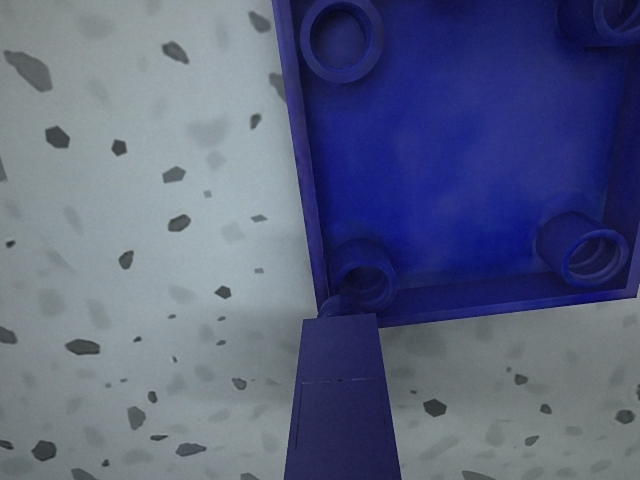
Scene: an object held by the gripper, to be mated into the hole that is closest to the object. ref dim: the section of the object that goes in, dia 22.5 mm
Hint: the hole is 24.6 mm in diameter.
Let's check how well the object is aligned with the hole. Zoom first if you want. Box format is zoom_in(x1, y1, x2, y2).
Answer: zoom_in(200, 180, 460, 440)
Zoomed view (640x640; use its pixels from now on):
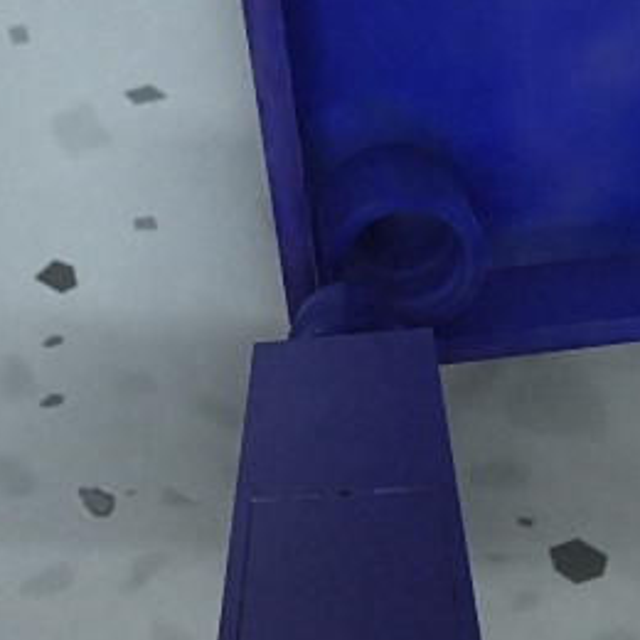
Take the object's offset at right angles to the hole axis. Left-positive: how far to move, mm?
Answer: -13.0 mm
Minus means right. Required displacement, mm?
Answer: -13.0 mm
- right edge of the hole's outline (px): (467, 254)
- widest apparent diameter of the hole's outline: 125 px
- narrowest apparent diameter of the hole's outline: 107 px
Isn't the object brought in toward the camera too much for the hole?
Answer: No
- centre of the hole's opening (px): (405, 265)
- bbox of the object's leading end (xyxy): [296, 279, 402, 369]
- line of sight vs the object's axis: 33°
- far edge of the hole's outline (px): (414, 317)
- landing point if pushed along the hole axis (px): (345, 295)
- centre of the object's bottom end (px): (349, 325)
